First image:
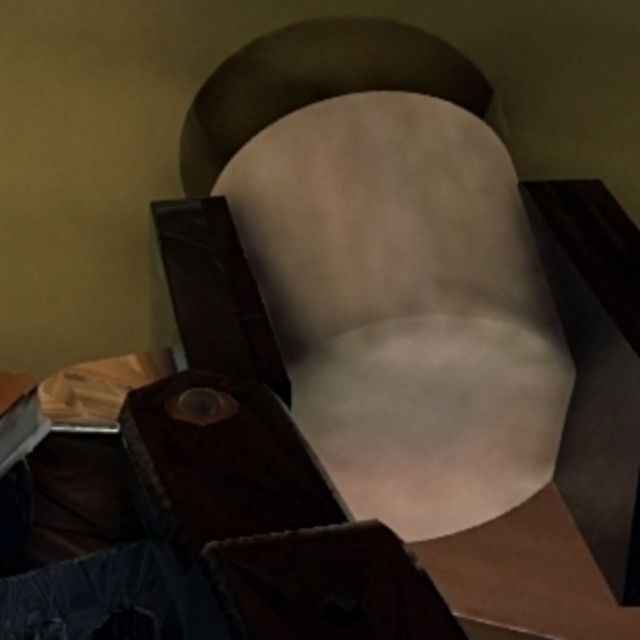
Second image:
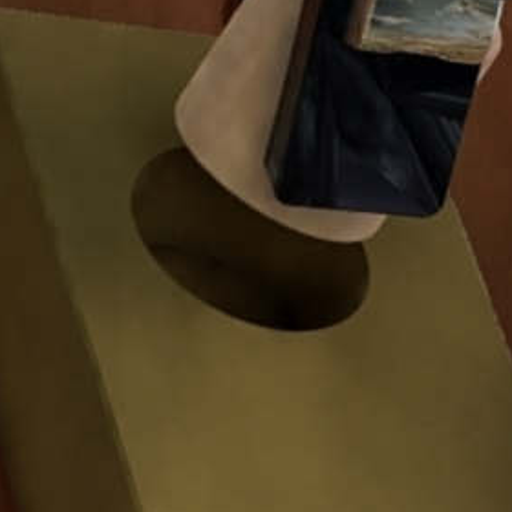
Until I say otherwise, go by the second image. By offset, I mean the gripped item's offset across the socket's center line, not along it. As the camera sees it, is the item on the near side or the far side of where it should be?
the far side
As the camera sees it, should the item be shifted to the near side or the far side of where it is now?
the near side
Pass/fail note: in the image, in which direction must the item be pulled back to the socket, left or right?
Right
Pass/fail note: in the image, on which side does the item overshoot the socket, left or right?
Left
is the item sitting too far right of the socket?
no
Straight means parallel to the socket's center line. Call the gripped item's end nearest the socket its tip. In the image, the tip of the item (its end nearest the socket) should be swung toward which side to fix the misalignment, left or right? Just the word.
right
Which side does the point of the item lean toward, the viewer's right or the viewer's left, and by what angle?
The viewer's left, 4.7°
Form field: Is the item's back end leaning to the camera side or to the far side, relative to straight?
The back end leans 12.7° to the far side.
